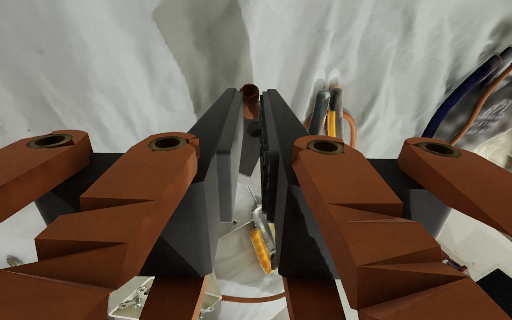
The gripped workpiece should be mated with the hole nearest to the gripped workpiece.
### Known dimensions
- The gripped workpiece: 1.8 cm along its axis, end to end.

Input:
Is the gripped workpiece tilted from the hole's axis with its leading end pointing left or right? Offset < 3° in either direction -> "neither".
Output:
left
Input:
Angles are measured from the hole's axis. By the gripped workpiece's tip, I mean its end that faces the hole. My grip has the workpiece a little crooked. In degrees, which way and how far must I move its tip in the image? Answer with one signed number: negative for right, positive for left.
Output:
-7°
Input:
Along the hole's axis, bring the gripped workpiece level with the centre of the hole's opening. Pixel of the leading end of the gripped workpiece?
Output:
(259, 133)
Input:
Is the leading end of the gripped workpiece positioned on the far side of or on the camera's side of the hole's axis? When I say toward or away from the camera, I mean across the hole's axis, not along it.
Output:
camera's side
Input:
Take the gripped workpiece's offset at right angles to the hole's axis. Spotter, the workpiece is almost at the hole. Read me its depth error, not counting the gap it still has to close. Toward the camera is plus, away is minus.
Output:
+3.5 mm
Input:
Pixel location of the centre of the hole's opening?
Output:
(256, 128)
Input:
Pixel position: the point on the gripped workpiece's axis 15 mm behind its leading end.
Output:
(249, 94)
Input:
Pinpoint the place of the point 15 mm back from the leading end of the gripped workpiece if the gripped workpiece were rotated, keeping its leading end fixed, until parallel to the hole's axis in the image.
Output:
(245, 94)
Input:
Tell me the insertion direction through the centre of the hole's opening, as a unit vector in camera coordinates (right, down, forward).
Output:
[0.18, 0.35, 0.92]
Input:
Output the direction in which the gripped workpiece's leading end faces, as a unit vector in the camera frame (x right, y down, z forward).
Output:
[0.06, 0.36, 0.93]
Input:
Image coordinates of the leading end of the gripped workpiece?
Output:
(252, 113)
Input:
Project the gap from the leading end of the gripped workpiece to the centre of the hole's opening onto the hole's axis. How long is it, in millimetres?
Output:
22.0 mm
